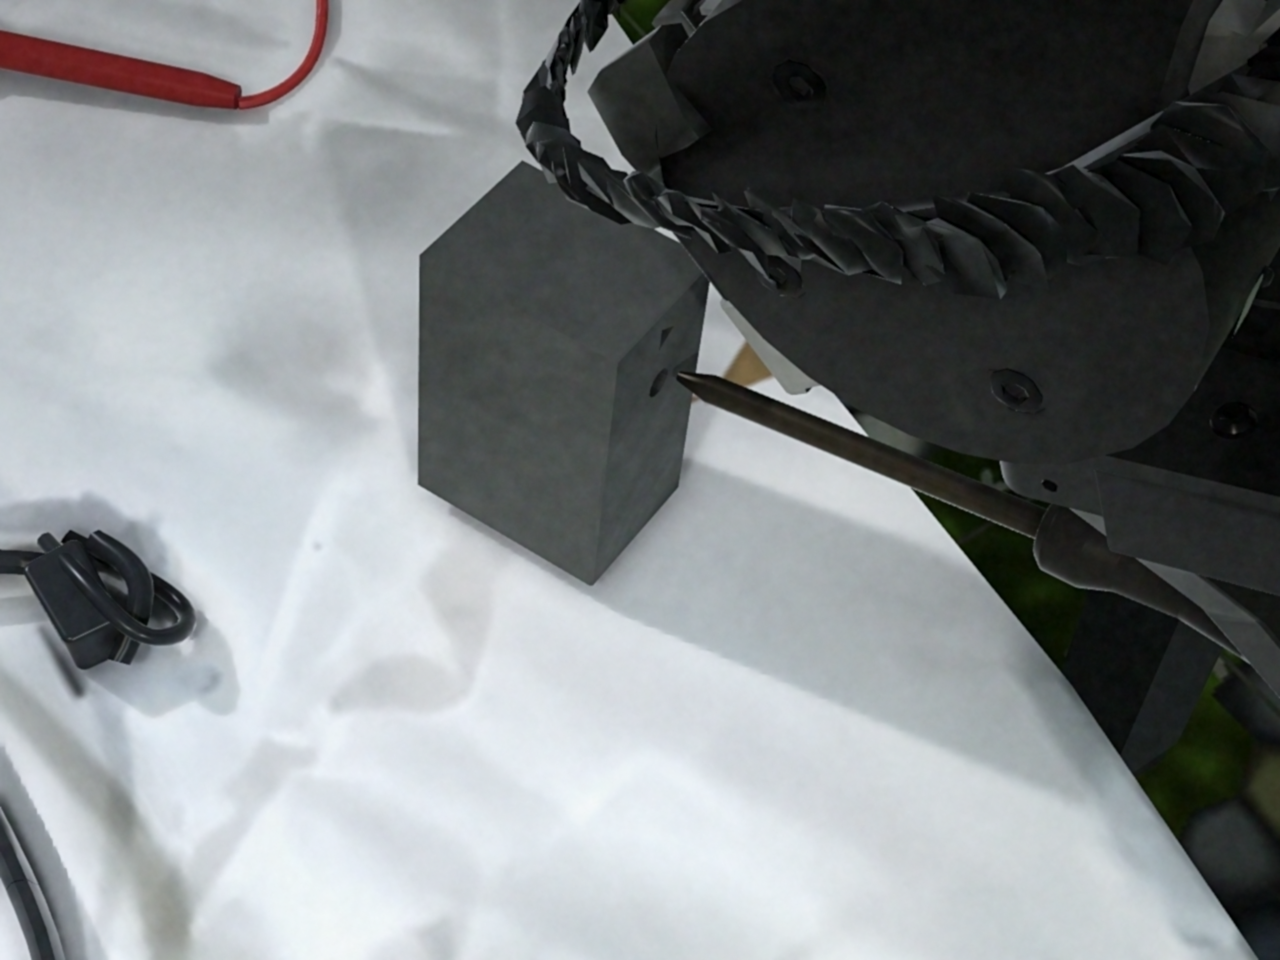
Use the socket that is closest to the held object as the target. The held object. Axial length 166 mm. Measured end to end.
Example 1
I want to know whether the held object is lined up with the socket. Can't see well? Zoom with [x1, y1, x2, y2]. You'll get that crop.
[630, 290, 800, 460]
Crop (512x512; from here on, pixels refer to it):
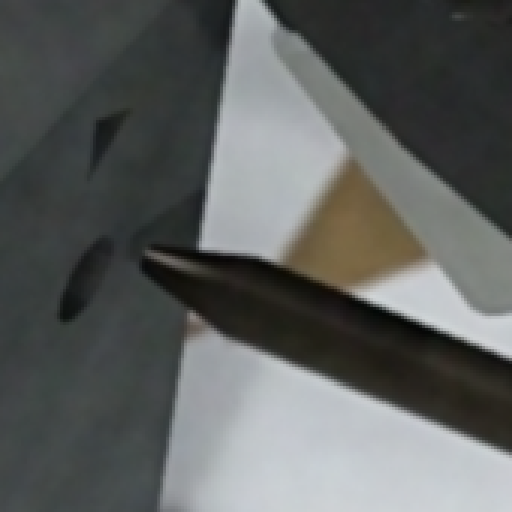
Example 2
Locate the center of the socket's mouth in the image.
(86, 278)
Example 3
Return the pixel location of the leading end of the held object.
(147, 259)
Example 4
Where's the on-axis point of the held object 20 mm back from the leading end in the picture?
(415, 368)
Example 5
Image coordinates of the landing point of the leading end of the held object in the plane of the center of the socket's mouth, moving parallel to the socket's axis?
(118, 243)
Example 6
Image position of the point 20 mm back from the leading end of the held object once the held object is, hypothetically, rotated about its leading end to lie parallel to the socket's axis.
(409, 402)
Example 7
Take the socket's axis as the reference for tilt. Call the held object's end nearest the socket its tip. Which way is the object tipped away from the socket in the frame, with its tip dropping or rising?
dropping
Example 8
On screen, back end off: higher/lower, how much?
Higher, 6°
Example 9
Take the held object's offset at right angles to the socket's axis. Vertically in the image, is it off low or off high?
High
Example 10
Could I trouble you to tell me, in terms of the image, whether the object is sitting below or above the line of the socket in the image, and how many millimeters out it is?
Above, 3.0 mm
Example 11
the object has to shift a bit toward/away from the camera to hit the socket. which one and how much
toward, 2.4 mm
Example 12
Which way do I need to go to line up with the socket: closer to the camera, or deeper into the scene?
Closer to the camera.
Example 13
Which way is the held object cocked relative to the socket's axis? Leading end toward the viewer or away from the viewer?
Away
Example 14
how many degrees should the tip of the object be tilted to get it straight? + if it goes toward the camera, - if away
+5°
